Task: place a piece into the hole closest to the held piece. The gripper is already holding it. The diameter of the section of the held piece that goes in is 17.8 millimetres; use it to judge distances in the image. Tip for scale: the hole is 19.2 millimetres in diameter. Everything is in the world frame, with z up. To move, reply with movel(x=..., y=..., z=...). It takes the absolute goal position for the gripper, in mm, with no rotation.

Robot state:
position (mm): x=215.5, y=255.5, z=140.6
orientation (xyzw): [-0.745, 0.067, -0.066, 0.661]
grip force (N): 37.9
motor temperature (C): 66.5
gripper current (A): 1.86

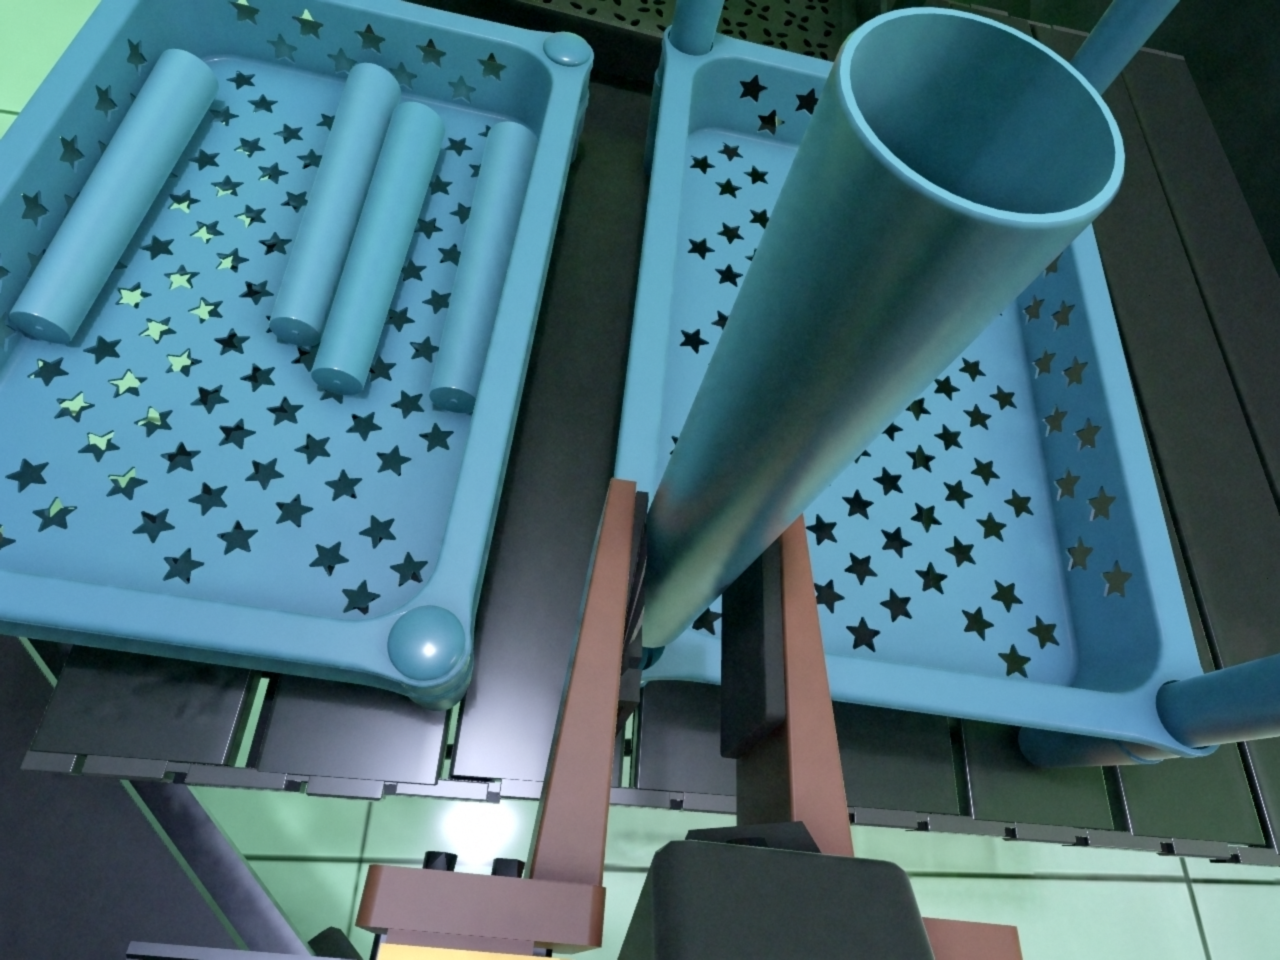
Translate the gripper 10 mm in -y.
movel(x=215.5, y=245.5, z=140.6)
